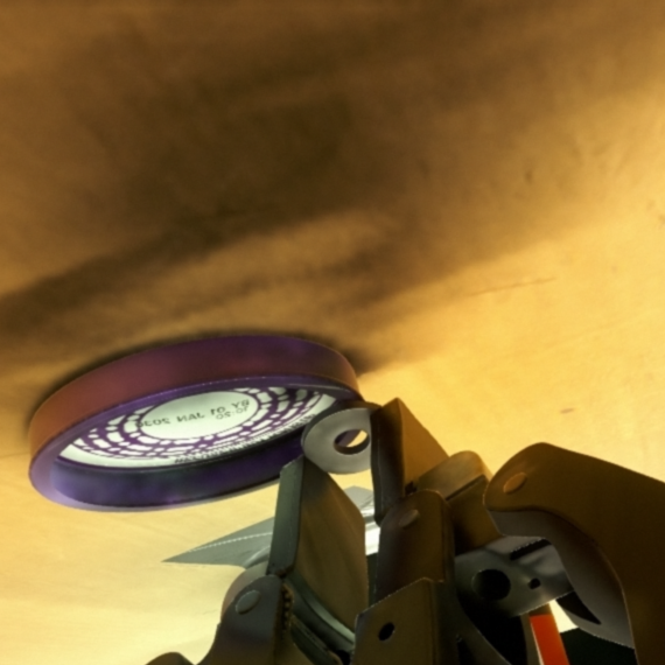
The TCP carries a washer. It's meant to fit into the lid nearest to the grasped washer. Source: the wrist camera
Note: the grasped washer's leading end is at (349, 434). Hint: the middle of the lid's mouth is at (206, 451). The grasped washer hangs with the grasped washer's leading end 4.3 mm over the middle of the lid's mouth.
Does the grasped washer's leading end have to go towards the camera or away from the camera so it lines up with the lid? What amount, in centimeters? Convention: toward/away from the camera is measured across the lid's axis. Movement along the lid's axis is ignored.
away, 0.3 cm
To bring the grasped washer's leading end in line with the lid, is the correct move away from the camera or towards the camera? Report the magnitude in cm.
away, 0.3 cm
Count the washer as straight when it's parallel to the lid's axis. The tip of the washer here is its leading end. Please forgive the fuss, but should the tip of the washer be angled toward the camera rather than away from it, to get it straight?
Yes
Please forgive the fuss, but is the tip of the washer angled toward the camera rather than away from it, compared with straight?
No
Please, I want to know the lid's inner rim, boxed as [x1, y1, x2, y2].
[49, 387, 351, 504]
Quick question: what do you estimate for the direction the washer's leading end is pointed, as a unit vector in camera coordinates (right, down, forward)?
[-0.22, -0.66, 0.72]
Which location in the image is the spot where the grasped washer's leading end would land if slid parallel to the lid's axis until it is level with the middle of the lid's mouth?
(345, 415)
